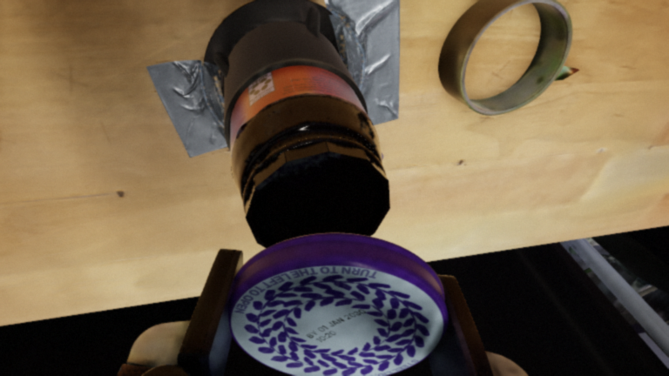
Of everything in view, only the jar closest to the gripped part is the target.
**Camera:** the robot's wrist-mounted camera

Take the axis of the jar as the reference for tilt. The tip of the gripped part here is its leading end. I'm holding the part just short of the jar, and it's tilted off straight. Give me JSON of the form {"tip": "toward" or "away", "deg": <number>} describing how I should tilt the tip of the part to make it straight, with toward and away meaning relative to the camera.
{"tip": "toward", "deg": 5}
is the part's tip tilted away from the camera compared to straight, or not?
yes
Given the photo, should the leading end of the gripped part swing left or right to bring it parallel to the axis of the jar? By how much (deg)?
Left, 13°
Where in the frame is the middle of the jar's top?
[321, 213]
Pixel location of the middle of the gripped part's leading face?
[337, 306]
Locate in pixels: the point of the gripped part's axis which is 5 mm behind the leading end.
[336, 320]
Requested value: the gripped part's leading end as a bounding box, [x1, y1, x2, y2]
[231, 231, 443, 357]
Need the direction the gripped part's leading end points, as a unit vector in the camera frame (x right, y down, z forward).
[0.02, -0.61, 0.79]
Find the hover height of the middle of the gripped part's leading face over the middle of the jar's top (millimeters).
42.1 mm
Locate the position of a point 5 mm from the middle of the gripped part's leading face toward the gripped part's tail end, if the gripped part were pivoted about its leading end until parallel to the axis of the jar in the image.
[340, 320]
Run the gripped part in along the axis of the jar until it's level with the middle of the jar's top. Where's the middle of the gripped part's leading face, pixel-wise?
[314, 214]
